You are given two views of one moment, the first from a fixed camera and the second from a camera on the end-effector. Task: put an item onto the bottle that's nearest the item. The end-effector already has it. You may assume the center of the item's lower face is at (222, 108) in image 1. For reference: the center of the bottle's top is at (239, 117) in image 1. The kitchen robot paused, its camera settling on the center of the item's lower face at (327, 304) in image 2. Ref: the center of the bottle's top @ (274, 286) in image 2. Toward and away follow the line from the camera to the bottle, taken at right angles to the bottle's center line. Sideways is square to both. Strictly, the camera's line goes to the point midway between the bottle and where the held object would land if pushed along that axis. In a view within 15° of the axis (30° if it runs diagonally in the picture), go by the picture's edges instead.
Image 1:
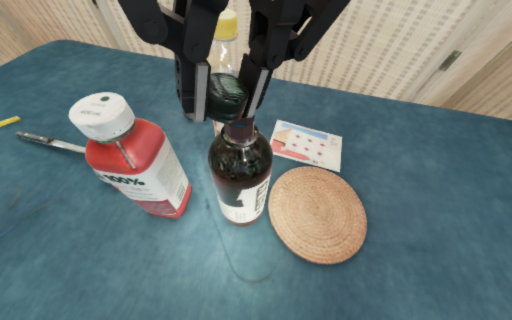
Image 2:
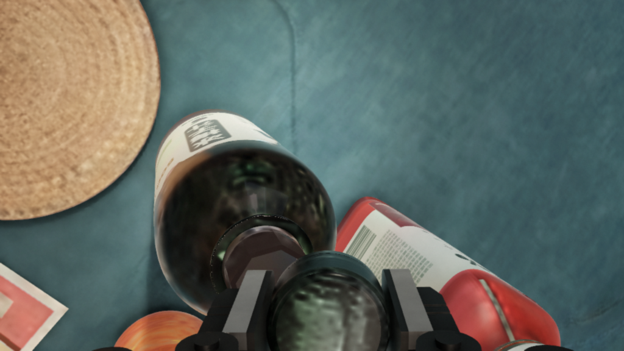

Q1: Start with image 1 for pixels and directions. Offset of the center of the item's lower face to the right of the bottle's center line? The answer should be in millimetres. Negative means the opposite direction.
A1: -12.0
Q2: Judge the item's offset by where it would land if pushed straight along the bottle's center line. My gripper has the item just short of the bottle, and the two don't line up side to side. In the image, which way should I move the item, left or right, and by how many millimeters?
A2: Right, 12.0 mm
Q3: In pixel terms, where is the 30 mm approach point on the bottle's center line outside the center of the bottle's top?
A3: (238, 81)
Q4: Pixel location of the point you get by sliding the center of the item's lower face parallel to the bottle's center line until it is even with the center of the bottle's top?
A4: (223, 120)
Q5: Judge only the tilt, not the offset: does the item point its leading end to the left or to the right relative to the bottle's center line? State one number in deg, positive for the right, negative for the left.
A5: -16
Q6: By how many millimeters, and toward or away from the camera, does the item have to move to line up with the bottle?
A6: 2.2 mm away from the camera.
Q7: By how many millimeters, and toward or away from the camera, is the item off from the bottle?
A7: 2.2 mm toward the camera.
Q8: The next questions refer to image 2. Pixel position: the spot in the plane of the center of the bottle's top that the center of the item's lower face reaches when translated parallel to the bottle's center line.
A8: (317, 288)
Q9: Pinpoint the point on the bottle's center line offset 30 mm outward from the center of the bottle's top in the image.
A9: (298, 336)
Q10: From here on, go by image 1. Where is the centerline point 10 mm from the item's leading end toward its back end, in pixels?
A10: (224, 96)
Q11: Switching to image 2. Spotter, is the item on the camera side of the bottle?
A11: No
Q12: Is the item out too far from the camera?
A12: Yes
